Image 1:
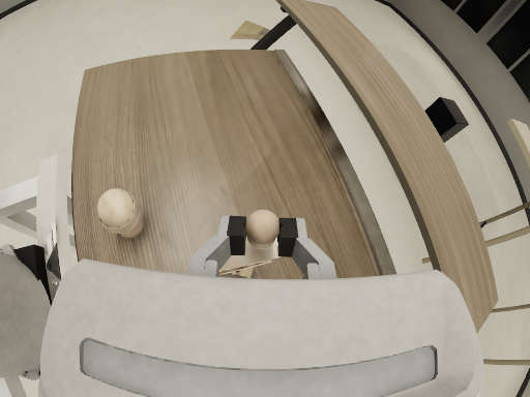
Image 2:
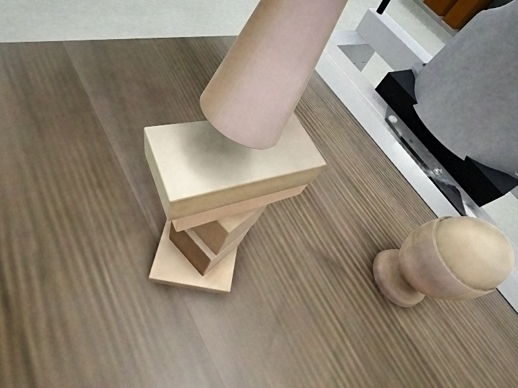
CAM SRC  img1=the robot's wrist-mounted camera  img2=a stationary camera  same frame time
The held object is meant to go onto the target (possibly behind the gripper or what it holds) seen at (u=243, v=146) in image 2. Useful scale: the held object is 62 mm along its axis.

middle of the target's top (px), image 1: (247, 248)
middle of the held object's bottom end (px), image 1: (261, 234)
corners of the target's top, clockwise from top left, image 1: (209, 238), (275, 226), (283, 256), (216, 271)
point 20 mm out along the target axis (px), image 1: (251, 244)
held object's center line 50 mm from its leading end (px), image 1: (267, 229)
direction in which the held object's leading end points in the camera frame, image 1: [-0.09, 0.22, 0.97]
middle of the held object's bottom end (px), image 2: (240, 120)
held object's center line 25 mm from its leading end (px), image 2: (283, 26)
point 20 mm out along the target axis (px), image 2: (261, 104)
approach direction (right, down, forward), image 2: [-0.30, 0.50, 0.81]
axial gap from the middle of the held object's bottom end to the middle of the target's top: 20.5 mm
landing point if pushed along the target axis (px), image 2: (224, 165)
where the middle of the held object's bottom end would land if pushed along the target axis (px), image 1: (256, 239)

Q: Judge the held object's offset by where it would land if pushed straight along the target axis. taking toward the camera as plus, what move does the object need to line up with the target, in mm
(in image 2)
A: -10.7 mm

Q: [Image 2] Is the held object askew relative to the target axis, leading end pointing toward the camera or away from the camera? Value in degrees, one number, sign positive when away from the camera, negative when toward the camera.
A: -12

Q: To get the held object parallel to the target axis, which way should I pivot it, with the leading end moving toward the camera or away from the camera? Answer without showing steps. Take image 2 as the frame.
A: away

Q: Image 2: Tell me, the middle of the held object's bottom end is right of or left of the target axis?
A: left

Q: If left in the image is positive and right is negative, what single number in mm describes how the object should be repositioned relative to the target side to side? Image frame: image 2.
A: -3.8 mm

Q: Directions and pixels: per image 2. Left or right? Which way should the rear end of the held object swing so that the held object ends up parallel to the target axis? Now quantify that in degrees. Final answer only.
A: left, 4°
